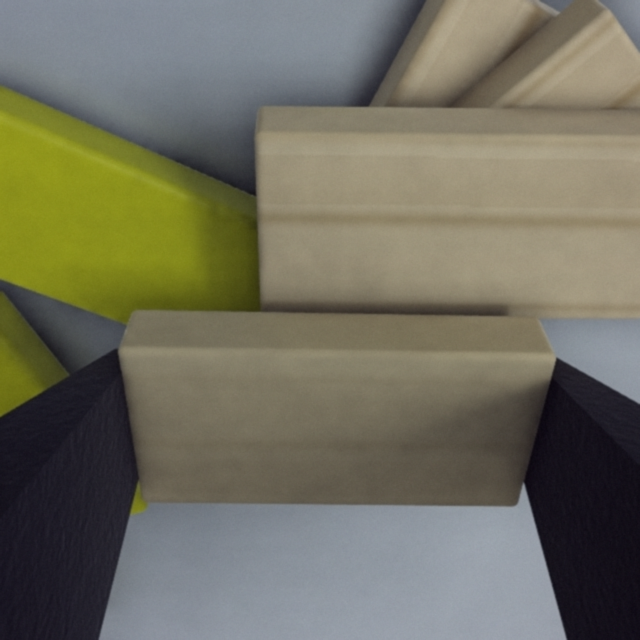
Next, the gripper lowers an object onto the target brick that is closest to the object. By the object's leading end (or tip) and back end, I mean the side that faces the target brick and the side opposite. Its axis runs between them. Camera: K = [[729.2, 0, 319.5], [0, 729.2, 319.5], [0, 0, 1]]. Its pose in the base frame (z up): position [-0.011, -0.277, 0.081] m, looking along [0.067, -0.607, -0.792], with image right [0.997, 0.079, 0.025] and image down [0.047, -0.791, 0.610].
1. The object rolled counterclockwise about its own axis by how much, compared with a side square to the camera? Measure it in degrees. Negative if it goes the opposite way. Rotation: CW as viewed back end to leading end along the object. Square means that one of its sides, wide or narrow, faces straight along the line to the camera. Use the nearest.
-3.8

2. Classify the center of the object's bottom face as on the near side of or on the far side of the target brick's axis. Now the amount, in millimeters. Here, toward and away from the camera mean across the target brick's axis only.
far side, 13.8 mm

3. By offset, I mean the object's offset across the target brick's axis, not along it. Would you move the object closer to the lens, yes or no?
Yes

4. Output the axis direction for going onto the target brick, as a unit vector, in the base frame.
[0.00, 0.00, -1.00]

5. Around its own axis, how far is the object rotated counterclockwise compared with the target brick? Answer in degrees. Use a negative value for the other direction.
-0.5

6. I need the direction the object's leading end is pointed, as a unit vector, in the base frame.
[0.02, -0.06, -1.00]

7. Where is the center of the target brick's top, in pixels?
(467, 237)

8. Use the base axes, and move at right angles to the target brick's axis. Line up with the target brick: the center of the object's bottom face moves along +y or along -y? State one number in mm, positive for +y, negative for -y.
17.7

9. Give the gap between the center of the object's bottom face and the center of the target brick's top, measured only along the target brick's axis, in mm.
3.2 mm

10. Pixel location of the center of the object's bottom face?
(332, 390)

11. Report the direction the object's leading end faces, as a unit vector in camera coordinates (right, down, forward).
[-0.01, -0.56, 0.83]

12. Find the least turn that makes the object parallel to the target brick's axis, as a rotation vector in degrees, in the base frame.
[3, 1, 0]

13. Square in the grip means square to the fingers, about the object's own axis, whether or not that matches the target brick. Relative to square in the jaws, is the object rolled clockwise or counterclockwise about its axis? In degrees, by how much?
0.0°

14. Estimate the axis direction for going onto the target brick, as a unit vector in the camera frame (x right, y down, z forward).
[-0.02, -0.61, 0.79]

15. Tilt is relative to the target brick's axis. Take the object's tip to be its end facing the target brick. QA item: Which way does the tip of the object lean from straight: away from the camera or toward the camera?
The tip leans 3.4° away from the camera.

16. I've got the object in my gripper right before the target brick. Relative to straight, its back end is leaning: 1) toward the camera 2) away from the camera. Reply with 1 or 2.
1

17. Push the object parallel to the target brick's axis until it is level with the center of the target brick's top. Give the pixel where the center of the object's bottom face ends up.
(331, 371)

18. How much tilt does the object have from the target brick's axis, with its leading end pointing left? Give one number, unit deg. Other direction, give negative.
-0.1
